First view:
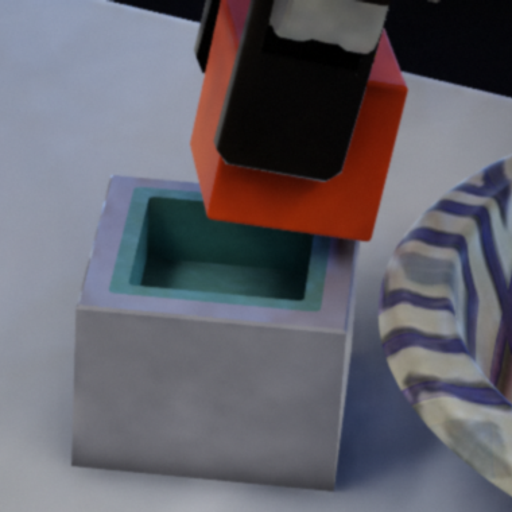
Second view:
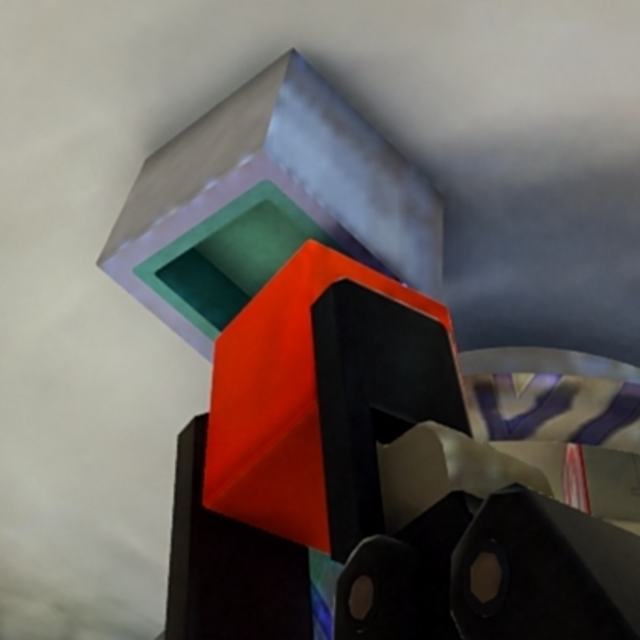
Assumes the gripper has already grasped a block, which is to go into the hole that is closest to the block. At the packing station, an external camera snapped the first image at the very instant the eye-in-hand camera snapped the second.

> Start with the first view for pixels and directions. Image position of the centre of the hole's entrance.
(224, 247)
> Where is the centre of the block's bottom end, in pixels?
(278, 194)
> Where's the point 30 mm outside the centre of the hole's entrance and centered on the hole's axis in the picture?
(233, 95)
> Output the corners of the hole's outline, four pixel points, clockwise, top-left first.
(149, 196), (317, 211), (303, 301), (128, 284)
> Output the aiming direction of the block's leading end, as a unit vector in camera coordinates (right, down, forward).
[-0.20, 0.87, 0.45]
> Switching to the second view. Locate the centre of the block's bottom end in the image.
(329, 322)
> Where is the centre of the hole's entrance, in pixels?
(265, 288)
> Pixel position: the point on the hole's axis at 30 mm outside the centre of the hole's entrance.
(230, 434)
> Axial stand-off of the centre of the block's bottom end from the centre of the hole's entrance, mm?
6.3 mm
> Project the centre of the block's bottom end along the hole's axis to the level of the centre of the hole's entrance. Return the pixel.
(333, 295)
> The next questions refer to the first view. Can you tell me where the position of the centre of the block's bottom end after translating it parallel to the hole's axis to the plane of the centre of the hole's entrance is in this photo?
(276, 224)
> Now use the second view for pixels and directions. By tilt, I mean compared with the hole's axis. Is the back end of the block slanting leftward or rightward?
It slants rightward.
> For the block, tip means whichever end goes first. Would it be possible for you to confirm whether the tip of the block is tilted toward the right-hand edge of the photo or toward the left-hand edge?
It is tilted toward the left-hand edge.
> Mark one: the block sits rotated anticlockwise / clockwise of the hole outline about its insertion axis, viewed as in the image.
anticlockwise
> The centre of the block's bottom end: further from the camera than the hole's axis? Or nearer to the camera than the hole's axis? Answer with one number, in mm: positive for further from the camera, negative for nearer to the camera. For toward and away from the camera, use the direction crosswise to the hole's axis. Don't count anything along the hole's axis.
-2.3
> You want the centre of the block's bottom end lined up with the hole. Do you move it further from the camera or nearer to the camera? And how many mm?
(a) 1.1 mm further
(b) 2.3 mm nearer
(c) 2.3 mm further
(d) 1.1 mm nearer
c
